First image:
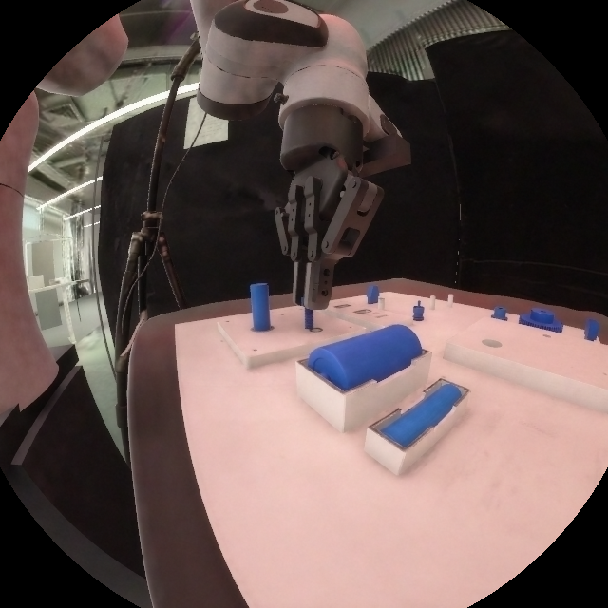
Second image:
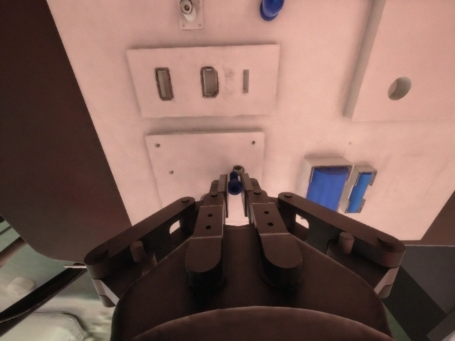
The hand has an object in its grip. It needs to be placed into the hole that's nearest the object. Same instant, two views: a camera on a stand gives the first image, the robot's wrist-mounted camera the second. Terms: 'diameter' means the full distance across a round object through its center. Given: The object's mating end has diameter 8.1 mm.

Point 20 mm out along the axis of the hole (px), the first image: (315, 307)
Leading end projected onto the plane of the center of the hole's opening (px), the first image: (309, 329)
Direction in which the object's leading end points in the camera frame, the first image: [0.01, 0.98, 0.19]
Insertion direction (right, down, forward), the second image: [0.00, -0.46, 0.89]
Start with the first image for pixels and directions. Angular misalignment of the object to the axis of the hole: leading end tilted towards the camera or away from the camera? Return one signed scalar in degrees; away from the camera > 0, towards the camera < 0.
-1
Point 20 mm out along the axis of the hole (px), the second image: (239, 180)
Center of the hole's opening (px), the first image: (315, 329)
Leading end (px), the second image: (233, 174)
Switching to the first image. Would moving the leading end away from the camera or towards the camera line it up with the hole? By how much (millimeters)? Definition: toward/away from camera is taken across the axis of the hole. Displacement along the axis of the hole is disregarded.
Towards, 2 mm
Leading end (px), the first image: (309, 327)
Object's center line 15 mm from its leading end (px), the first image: (309, 311)
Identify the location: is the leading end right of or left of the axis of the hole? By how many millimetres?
Left, 6 mm
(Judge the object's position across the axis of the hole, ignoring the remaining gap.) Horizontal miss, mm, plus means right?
-6 mm
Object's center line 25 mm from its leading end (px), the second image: (234, 187)
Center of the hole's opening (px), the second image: (238, 170)
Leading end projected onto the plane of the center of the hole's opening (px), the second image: (233, 174)
